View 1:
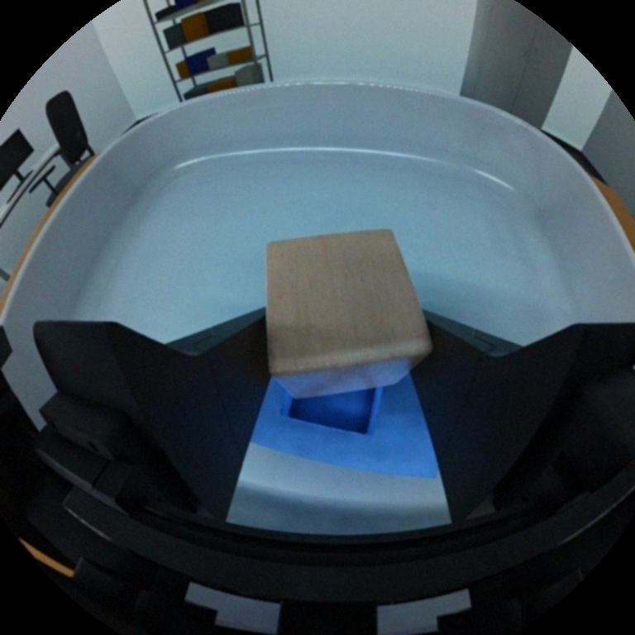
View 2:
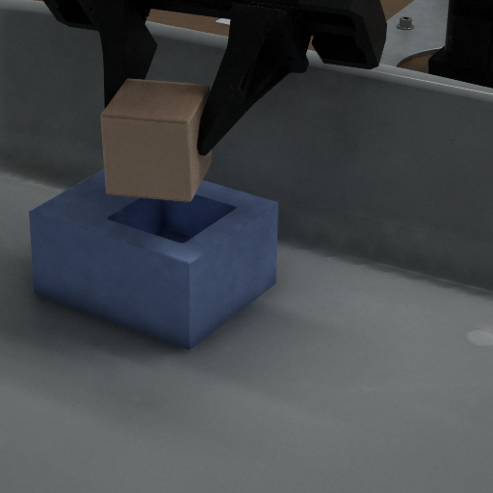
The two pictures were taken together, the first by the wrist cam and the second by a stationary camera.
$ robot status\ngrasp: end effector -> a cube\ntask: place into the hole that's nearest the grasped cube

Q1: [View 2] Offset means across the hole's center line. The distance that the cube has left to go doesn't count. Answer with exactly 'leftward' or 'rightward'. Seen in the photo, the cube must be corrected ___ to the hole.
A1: rightward
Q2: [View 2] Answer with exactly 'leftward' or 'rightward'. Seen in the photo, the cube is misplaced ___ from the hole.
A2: leftward
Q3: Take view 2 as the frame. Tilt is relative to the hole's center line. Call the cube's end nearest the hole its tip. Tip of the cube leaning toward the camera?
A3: No
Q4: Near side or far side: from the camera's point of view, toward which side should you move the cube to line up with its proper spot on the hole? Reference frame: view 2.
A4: Far side
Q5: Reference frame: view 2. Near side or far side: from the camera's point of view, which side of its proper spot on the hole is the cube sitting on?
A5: Near side
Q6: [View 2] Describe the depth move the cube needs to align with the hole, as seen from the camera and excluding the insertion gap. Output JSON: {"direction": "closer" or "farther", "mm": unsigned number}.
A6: {"direction": "farther", "mm": 11.8}
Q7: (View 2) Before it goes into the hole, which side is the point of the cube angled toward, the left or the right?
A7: It's angled toward the right.
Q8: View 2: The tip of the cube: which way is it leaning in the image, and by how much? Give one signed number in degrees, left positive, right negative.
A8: -2°
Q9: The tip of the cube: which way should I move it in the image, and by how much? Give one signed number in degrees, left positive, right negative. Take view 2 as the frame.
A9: 2°
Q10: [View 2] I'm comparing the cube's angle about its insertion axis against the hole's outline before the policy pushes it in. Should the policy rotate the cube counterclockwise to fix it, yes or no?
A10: No.
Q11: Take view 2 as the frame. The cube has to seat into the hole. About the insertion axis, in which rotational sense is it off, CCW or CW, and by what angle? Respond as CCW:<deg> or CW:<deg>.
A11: CCW:21
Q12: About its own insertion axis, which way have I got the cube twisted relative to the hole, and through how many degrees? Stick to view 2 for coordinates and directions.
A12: Counterclockwise, through 21 degrees.
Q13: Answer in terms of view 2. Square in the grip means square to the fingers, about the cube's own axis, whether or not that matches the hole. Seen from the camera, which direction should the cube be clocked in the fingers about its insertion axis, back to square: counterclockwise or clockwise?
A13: clockwise
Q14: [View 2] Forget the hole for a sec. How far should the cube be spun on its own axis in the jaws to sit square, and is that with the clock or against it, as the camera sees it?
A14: 9 degrees with the clock
